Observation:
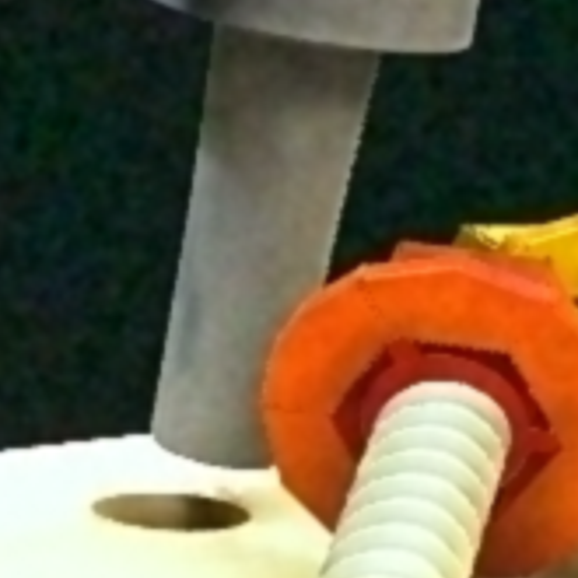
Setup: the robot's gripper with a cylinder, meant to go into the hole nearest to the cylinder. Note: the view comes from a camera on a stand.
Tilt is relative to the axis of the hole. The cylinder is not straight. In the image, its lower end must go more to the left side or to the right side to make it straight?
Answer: right
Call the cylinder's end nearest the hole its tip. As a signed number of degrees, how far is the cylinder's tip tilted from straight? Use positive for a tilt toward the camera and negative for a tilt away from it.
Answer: -5°
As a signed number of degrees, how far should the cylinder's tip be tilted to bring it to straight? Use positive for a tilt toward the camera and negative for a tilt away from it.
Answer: +5°
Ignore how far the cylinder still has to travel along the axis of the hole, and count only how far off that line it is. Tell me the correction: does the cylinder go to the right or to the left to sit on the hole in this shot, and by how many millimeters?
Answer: To the left, 4.3 millimeters
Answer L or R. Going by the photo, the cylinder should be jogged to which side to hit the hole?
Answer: L
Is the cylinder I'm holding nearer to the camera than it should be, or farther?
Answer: It's farther than it should be.
